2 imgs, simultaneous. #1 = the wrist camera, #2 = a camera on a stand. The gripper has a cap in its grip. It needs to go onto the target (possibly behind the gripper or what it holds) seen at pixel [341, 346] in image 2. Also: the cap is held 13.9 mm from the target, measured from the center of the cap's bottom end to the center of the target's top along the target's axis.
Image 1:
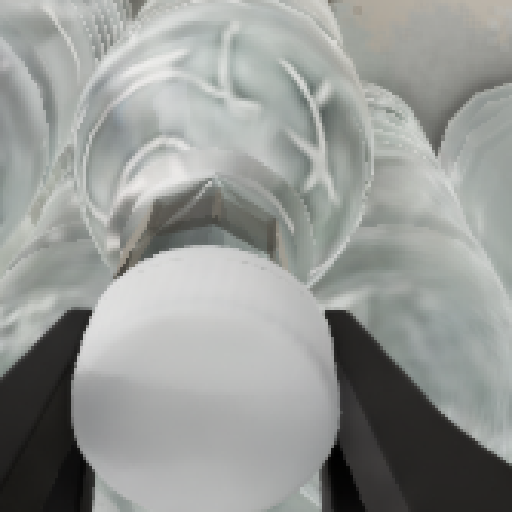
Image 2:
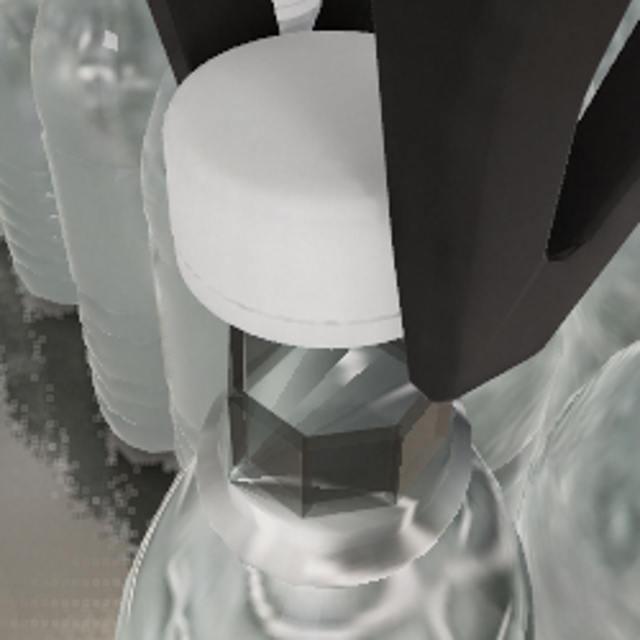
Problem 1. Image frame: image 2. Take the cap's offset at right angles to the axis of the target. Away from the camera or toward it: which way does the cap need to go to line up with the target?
toward
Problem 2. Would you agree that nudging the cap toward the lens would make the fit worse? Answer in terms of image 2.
No
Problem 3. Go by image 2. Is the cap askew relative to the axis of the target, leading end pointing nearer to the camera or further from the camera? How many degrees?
nearer, 1.2°
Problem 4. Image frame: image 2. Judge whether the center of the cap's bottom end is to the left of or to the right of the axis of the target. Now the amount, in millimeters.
left, 0.7 mm
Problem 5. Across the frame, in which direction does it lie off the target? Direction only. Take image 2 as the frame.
left
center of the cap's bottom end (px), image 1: (208, 354)
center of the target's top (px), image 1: (201, 296)
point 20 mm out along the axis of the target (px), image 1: (189, 378)
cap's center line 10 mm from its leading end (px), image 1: (204, 402)
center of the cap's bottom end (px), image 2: (337, 230)
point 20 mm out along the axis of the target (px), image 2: (347, 191)
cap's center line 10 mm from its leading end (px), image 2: (339, 142)
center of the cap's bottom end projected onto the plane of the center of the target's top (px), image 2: (334, 333)
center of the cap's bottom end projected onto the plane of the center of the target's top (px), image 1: (215, 300)
